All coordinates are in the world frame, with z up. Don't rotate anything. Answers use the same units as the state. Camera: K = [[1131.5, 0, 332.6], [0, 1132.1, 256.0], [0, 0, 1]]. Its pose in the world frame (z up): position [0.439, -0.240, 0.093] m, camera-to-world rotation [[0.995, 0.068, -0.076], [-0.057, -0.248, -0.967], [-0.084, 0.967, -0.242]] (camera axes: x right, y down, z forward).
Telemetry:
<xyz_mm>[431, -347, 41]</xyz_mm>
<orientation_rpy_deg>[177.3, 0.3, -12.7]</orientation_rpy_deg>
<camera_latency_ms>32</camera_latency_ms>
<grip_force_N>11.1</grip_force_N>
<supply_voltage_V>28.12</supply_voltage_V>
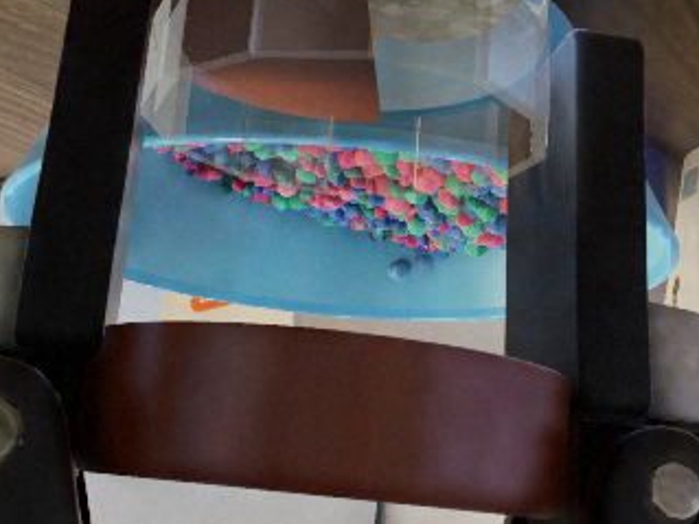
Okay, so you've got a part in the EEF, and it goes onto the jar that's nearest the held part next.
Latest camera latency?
32 ms

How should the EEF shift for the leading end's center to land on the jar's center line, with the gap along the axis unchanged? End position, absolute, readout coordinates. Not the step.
[431, -344, 41]

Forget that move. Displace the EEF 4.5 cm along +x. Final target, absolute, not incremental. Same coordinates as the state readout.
[476, -347, 41]
